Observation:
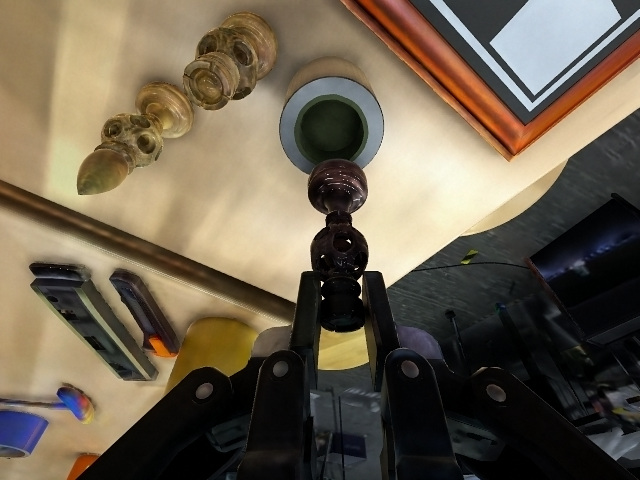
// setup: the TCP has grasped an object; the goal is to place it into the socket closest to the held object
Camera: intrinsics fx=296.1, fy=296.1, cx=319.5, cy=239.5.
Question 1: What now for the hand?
Tilt the object's back end 8° to the near side, pivoting on its leading end. Shift the object 0.9 mm left and 20.9 mm to the near side. Then guide it straight in.
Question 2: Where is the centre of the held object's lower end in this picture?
(337, 182)
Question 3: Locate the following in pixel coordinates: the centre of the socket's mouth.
(331, 134)
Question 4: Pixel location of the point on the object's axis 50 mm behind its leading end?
(340, 262)
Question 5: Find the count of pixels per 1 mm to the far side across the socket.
2.0
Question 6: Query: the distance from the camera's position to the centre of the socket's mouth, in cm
15.6 cm
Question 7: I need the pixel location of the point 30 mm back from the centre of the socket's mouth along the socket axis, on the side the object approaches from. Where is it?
(333, 163)
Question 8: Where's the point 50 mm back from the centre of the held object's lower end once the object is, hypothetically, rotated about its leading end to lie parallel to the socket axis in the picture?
(343, 250)
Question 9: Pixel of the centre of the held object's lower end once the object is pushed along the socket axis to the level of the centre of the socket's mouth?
(336, 171)
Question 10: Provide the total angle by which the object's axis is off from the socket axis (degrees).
9°
